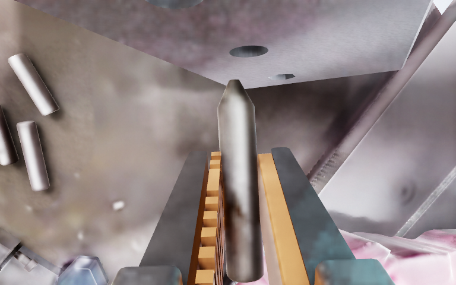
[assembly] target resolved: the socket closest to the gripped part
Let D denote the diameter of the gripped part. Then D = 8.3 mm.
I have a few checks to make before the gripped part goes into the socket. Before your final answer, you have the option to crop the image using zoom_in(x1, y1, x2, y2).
zoom_in(90, 0, 330, 240)
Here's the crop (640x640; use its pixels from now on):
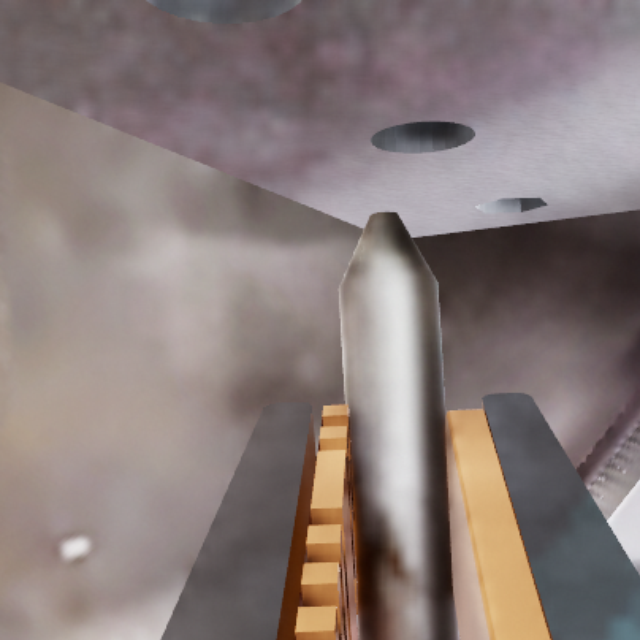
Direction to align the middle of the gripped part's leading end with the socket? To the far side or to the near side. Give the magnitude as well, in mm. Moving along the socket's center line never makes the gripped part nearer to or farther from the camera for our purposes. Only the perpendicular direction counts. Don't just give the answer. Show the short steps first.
Leading end at [383, 214], socket at [422, 138]
Gap along the axis ≈ 7.0 mm
Pushed straight in, it lands at [380, 132]
Its miss has a component of 8.3 px to the near side
Scale that way ≈ 3.51 px/mm
Offset = 8.3 / 3.51 = 2.4 mm
Final answer: Far side, 2.4 mm
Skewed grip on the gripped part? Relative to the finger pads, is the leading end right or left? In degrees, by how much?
Left, 1°
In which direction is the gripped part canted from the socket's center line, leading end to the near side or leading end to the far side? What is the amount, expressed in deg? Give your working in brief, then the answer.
Leading end at [383, 214]
30 mm back along its center line: [405, 570]
If it were straight, that would be at [400, 569]
The difference has a component of 0.9 px to the near side
At about 2.4 px/mm, that's 0.9 / 2.4 = 0.4 mm
Its tail end leans asin(0.4 / 30) = 1° that way, so its leading end points to the far side
Final answer: Far side, 1°
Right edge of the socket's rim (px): [475, 135]
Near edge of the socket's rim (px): [423, 121]
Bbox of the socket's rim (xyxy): [370, 121, 475, 153]
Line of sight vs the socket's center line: 73°
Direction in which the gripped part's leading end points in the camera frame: [-0.06, -1.00, 0.03]
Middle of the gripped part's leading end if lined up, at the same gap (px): [426, 218]
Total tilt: 1°
